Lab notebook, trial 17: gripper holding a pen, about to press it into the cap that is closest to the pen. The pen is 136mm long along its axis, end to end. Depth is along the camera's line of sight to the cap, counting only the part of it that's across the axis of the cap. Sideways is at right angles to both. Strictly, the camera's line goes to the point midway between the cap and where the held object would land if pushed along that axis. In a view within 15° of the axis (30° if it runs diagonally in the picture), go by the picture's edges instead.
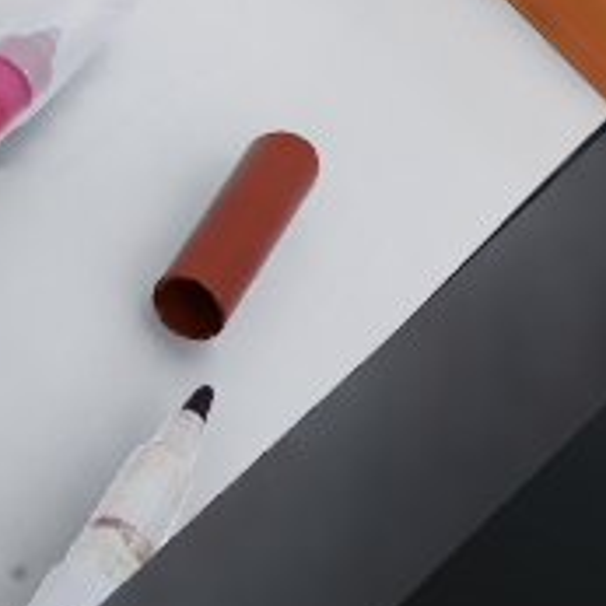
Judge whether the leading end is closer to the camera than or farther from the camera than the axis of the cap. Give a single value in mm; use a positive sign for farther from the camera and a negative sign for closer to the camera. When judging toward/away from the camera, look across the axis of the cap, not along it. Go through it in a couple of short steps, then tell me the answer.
Leading end at (208, 387), cap at (188, 308)
Gap along the axis ≈ 8.9 mm
Pushed straight in, it lands at (232, 347)
Its miss has a component of 7.7 px farther from the camera
Scale that way ≈ 5.48 px/mm
Offset = 7.7 / 5.48 = 1.4 mm
Final answer: 1.4
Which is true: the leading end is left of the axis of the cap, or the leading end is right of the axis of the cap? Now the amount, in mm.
Right, 7.7 mm
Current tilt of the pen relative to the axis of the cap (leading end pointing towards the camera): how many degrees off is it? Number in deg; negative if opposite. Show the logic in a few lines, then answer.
Leading end at (208, 387)
30 mm back along its center line: (113, 554)
If it were straight, that would be at (112, 553)
The difference has a component of 0.2 px farther from the camera
At about 5.78 px/mm, that's 0.2 / 5.78 = 0.0 mm
Its rear end leans asin(0.0 / 30) = 0° that way
Final answer: 0
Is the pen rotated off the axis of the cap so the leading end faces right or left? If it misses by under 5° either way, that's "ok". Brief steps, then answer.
Leading end at (208, 387)
30 mm back along its center line: (113, 554)
If it were straight, that would be at (112, 553)
The difference has a component of 2.0 px right
At about 9.25 px/mm, that's 2.0 / 9.25 = 0.2 mm
Its rear end leans asin(0.2 / 30) = 0° that way
Final answer: ok
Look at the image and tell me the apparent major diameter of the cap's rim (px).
69 px
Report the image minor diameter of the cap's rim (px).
50 px
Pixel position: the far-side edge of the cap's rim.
(175, 330)
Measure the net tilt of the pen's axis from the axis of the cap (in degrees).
0°
